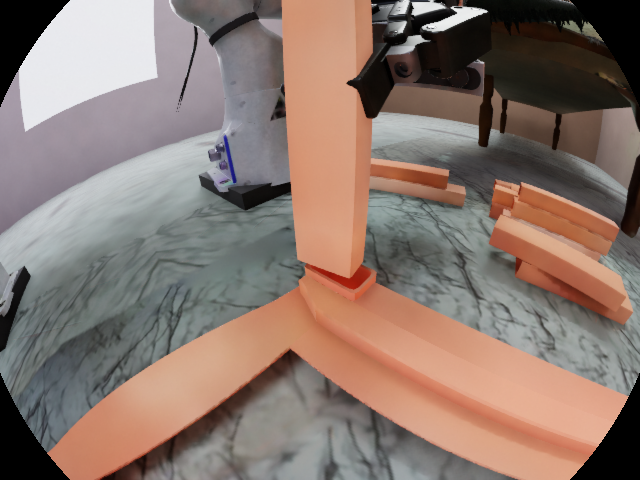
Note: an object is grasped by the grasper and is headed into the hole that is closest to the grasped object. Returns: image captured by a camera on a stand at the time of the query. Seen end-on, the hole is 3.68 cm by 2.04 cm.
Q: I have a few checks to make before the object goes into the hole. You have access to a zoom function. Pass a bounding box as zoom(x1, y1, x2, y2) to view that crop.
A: zoom(220, 60, 520, 360)
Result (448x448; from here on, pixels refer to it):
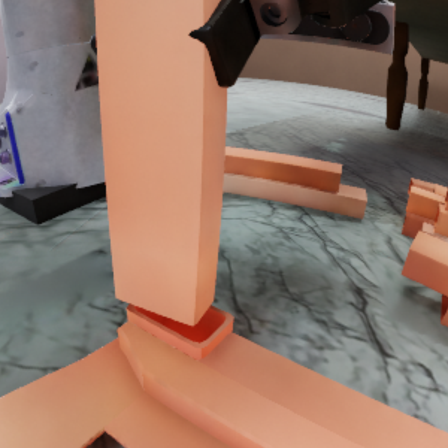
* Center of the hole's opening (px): (179, 312)
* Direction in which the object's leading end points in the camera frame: [0.02, 0.84, 0.54]
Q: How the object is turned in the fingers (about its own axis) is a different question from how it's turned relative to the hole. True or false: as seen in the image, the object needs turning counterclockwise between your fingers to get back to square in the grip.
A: False
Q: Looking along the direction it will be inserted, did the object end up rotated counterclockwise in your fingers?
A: Yes
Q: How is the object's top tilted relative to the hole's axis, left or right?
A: Right
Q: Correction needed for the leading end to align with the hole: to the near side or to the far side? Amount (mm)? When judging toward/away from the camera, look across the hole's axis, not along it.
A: 1.2 mm to the near side
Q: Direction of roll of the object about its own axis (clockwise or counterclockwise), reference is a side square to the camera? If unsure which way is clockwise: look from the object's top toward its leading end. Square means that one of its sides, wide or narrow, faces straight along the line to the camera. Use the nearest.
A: Clockwise
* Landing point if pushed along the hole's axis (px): (165, 311)
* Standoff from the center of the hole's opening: 6.9 mm
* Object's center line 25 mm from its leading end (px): (164, 243)
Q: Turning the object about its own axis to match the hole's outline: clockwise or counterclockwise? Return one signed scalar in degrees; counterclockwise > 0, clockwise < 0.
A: -11
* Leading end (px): (164, 298)
